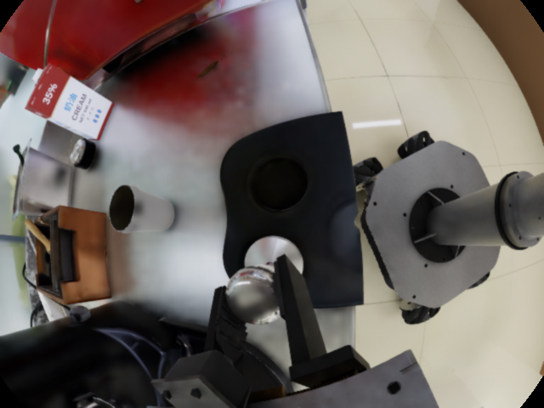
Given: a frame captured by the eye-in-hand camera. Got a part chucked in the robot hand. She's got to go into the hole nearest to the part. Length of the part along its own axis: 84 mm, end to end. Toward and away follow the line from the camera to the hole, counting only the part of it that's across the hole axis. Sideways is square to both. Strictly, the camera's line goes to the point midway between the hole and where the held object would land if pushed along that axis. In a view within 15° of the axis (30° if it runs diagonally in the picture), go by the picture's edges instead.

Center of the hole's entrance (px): (267, 267)
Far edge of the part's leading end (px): (248, 274)
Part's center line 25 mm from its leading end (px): (269, 272)
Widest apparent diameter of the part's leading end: 58 px
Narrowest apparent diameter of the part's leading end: 54 px
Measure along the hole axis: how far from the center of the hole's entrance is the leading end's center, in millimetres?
Hard to tell at this size: roughly 0 to 13 mm. A closer look would help.
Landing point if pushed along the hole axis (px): (276, 263)
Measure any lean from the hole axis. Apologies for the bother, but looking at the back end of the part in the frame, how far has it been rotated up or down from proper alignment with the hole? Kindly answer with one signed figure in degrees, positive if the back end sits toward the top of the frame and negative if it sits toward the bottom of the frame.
-13°
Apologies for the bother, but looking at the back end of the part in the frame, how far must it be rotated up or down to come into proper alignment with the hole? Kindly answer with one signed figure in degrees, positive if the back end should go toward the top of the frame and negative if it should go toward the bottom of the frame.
+13°
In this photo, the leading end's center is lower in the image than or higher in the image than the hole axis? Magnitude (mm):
0.3 mm higher
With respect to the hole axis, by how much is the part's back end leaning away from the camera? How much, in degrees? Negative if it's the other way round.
-1
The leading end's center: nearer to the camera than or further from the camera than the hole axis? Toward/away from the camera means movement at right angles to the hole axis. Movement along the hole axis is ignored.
Nearer
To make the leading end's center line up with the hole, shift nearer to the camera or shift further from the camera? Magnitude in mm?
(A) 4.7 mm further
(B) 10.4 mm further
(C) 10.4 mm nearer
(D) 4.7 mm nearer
B
